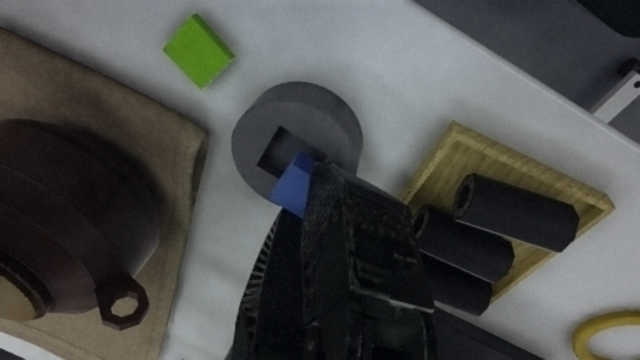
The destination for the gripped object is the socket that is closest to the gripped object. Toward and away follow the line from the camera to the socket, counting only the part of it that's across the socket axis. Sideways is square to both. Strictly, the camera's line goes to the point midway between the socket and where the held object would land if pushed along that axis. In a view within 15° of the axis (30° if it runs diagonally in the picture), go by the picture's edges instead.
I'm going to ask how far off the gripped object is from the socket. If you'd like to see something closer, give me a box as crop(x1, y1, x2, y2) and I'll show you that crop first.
crop(210, 80, 400, 270)
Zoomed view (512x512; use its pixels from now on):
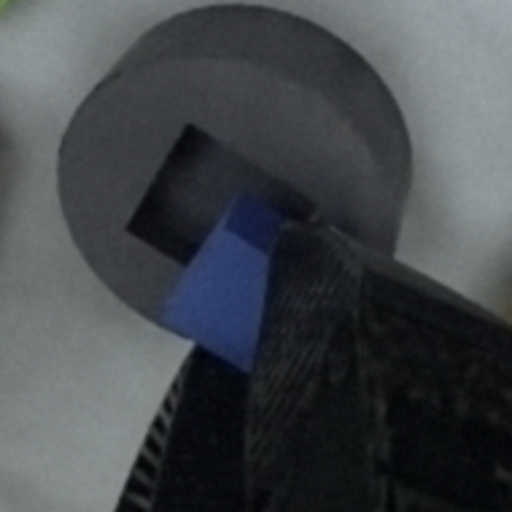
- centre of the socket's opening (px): [221, 219]
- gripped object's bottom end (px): [267, 272]
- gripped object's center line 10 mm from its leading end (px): [253, 306]
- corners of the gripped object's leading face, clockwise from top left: [242, 188], [362, 264], [290, 347], [178, 279]
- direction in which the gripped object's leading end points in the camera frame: [0.20, -0.57, 0.80]
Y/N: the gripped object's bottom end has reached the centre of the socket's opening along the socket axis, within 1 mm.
no
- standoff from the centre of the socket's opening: 3.2 mm
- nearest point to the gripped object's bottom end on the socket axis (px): [216, 229]
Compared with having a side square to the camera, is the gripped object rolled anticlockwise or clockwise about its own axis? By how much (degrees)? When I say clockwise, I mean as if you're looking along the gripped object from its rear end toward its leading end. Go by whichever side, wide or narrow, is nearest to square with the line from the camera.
clockwise, 13 degrees
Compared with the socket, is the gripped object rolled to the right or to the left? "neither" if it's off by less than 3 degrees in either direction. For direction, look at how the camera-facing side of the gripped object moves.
neither
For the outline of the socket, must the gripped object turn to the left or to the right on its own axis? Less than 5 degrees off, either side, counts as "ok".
ok
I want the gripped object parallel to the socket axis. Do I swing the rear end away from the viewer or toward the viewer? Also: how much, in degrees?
away, 1 degree
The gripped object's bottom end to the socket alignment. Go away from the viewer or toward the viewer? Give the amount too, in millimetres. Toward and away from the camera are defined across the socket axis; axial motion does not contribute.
toward, 3.7 mm
